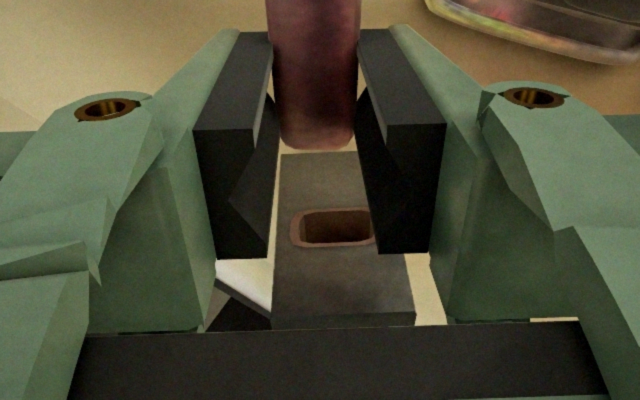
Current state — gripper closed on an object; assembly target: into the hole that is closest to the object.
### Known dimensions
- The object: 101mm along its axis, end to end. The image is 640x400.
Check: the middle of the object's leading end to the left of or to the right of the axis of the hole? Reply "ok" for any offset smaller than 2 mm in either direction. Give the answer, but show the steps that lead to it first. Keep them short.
Leading end at (319, 144), hole at (336, 226)
Gap along the axis ≈ 24.0 mm
Pushed straight in, it lands at (322, 212)
Its miss has a component of 14.0 px left
Scale that way ≈ 3.6 px/mm
Offset = 14.0 / 3.6 = 3.9 mm
=> left
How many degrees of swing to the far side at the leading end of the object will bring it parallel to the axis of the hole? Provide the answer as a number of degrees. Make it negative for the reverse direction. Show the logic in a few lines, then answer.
Leading end at (319, 144)
30 mm back along its center line: (315, 23)
If it were straight, that would be at (313, 22)
The difference has a component of 0.4 px to the near side
At about 2.05 px/mm, that's 0.4 / 2.05 = 0.2 mm
Its back end leans asin(0.2 / 30) = 0° that way
=> 0
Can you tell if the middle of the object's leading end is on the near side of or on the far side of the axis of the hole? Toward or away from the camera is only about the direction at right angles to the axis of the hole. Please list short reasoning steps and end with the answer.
Leading end at (319, 144), hole at (336, 226)
Gap along the axis ≈ 24.0 mm
Pushed straight in, it lands at (322, 212)
Its miss has a component of 13.9 px to the far side
Scale that way ≈ 2.6 px/mm
Offset = 13.9 / 2.6 = 5.3 mm
=> far side
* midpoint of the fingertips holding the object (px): (315, 81)
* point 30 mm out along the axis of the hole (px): (335, 136)
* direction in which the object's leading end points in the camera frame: [0.02, 0.72, 0.70]
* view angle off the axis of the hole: 43 deg
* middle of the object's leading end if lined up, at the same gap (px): (335, 157)
